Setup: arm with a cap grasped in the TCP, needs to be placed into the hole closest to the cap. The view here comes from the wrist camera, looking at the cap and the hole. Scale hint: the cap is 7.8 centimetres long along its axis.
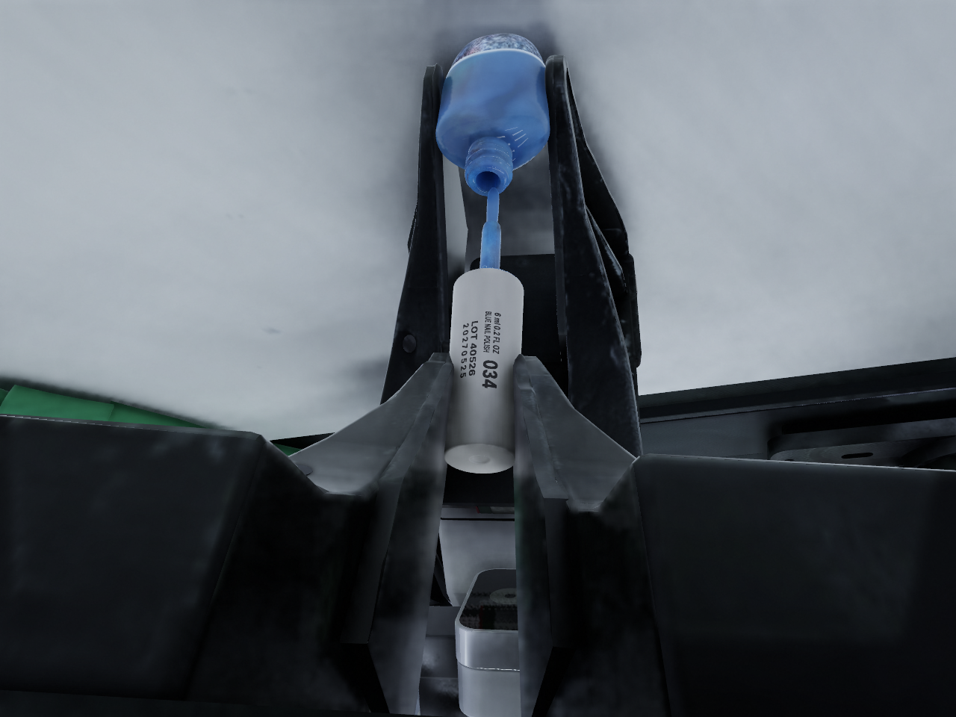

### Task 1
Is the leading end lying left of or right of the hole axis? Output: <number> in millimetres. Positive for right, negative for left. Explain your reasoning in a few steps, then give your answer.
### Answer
Leading end at x=493, y=189, hole at x=487, y=181
Gap along the axis ≈ 0.2 mm
Pushed straight in, it lands at x=493, y=188
Its miss has a component of 6.5 px right
Scale that way ≈ 3.79 px/mm
Offset = 6.5 / 3.79 = 1.7 mm
Answer: 1.7
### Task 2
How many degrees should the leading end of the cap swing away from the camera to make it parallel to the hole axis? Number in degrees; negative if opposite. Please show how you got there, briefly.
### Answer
Leading end at x=493, y=189
50 mm back along its center line: x=485, y=345
If it were straight, that would be at x=483, y=343
The difference has a component of 2.2 px farther from the camera
At about 2.57 px/mm, that's 2.2 / 2.57 = 0.9 mm
Its back end leans asin(0.9 / 50) = 1° that way, so its leading end points closer to the camera
Answer: 1
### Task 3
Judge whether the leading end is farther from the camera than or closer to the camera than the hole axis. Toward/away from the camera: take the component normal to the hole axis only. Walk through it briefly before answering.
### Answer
Leading end at x=493, y=189, hole at x=487, y=181
Gap along the axis ≈ 0.2 mm
Pushed straight in, it lands at x=493, y=188
Its miss has a component of 6.9 px farther from the camera
Scale that way ≈ 2.94 px/mm
Offset = 6.9 / 2.94 = 2.3 mm
Answer: Farther
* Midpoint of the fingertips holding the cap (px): x=485, y=350
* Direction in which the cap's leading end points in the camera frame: [0.05, -0.84, 0.54]
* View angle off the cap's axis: 43°
